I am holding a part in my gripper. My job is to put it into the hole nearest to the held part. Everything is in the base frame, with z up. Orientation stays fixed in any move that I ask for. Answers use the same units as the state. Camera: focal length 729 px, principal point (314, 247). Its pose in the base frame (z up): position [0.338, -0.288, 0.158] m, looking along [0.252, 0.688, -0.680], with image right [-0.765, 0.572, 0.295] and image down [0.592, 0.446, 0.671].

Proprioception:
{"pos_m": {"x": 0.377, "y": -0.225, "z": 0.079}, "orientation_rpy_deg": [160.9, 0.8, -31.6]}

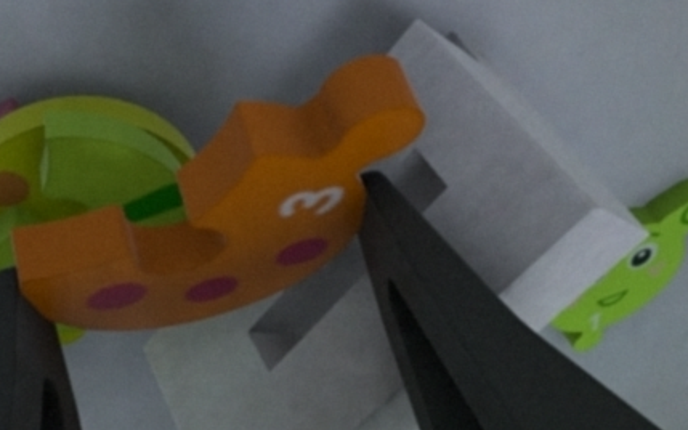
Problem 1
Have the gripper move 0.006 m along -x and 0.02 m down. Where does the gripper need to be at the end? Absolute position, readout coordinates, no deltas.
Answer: {"x": 0.371, "y": -0.225, "z": 0.059}
